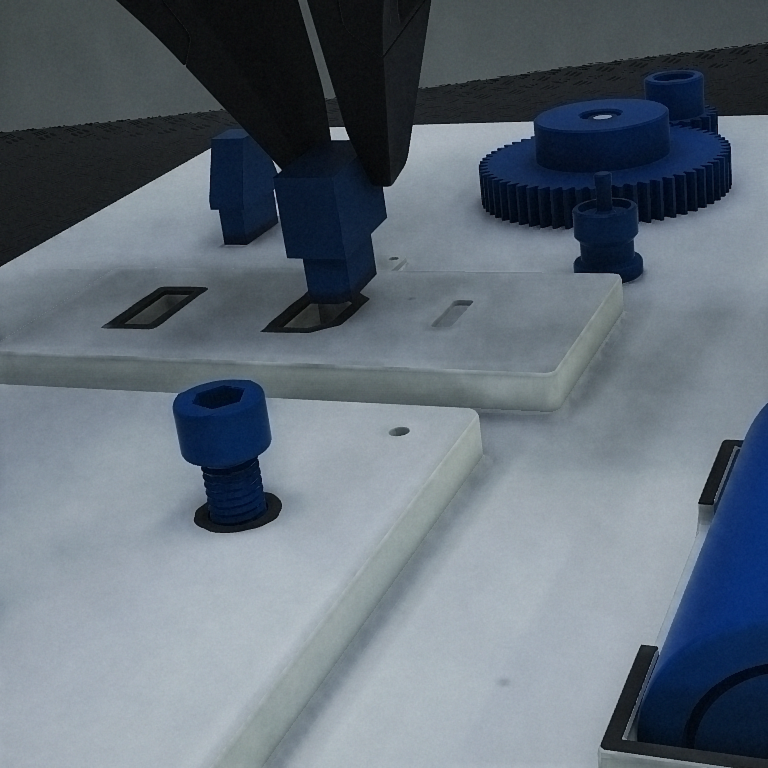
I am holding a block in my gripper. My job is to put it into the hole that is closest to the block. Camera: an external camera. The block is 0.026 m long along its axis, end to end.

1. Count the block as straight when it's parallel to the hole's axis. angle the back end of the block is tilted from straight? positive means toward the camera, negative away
+4°
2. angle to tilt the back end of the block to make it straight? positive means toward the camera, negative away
-4°
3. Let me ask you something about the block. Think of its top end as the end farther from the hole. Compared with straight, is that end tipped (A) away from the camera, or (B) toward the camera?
B
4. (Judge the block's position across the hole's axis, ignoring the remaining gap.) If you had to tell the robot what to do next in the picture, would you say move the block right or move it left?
I'd say move it left.
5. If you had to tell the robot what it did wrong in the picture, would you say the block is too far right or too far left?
I'd say it's too far right.
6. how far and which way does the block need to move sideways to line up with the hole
5.7 mm left
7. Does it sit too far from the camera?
No.
